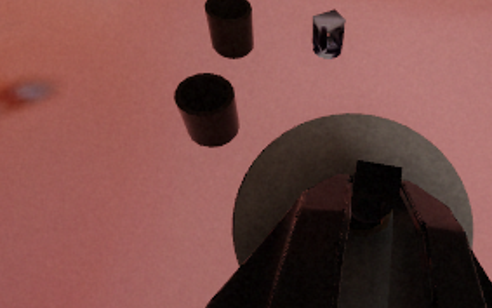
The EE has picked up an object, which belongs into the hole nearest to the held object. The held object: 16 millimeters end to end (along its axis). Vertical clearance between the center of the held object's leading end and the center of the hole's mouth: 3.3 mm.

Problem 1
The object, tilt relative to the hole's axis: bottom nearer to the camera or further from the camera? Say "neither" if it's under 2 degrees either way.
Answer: further
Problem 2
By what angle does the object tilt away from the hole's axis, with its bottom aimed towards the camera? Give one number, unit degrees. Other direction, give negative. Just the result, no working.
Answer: -8.0
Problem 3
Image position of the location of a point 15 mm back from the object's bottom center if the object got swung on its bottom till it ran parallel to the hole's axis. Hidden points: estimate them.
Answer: [377, 171]
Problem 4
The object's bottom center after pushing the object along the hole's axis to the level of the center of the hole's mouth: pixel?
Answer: [366, 206]
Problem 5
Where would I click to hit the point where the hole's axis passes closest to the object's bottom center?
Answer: [362, 199]
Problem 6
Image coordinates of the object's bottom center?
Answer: [368, 200]
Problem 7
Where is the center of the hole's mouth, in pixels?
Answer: [360, 204]
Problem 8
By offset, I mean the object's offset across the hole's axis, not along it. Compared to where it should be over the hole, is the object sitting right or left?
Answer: right
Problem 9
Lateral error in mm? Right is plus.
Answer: 2 mm
